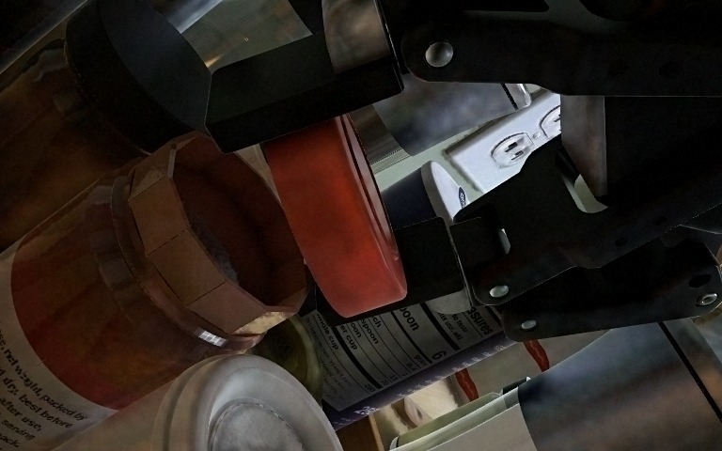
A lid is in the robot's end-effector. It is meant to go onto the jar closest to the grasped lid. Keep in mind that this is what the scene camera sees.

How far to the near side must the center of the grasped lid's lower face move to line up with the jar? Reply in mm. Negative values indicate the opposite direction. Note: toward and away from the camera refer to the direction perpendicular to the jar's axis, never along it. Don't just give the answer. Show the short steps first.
Leading end at (308, 203), jar at (246, 220)
Gap along the axis ≈ 14.2 mm
Pushed straight on, it lands at (261, 234)
Its miss has a component of 4.2 px to the far side
Scale that way ≈ 1.83 px/mm
Offset = 4.2 / 1.83 = 2.3 mm
Final answer: 2.3
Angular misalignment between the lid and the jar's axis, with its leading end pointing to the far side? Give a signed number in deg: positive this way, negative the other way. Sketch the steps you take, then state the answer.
If it were straight, the lid would be seen about 70° from end-on
It's seen about 80° from end-on
Its tail end leans 80 - 70 = 10° to the far side, so its leading end points to the near side
Final answer: -10
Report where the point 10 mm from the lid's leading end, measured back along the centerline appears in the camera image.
(349, 189)
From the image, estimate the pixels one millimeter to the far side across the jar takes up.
1.9
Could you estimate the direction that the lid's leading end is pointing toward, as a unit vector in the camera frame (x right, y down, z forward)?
[-0.93, 0.34, 0.11]
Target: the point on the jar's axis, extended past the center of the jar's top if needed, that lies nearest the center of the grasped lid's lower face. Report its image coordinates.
(294, 188)
